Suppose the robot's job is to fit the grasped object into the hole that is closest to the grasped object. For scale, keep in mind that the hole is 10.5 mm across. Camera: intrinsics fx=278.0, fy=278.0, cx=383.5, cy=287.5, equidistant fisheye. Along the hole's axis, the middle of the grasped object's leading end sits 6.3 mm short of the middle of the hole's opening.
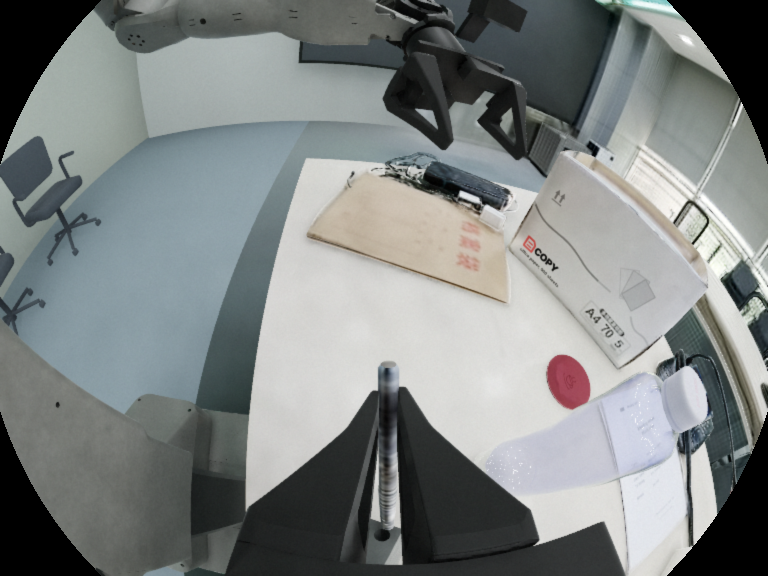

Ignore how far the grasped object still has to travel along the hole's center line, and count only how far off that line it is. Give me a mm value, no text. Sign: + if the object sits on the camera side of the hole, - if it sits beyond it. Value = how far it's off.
-4.0

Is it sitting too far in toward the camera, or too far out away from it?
Too far out away from it

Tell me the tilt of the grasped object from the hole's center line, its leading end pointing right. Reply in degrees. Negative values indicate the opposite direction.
-2
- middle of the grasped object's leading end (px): (387, 525)
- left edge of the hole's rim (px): (373, 535)
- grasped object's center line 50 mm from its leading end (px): (387, 485)
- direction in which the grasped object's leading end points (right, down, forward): [0.00, 0.97, 0.23]
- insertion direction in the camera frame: [0.03, 0.98, 0.19]
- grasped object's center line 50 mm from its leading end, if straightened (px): (385, 482)
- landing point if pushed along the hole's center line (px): (387, 530)
